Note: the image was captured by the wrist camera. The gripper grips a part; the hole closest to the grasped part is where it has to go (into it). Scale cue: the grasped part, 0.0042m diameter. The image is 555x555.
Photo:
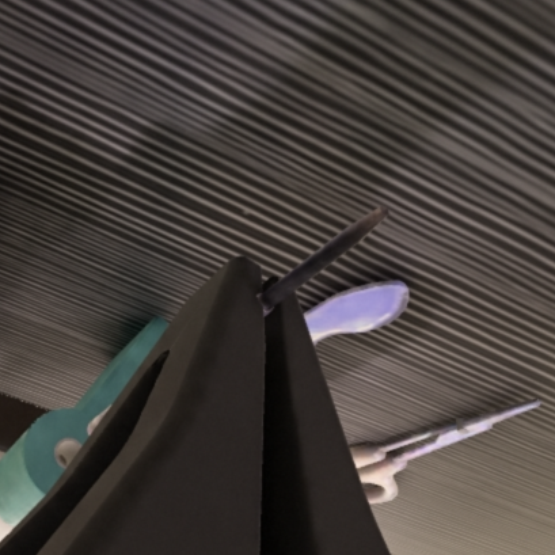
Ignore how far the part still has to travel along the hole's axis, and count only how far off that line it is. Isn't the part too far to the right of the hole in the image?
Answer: No
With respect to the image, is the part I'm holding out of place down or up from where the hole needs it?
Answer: down
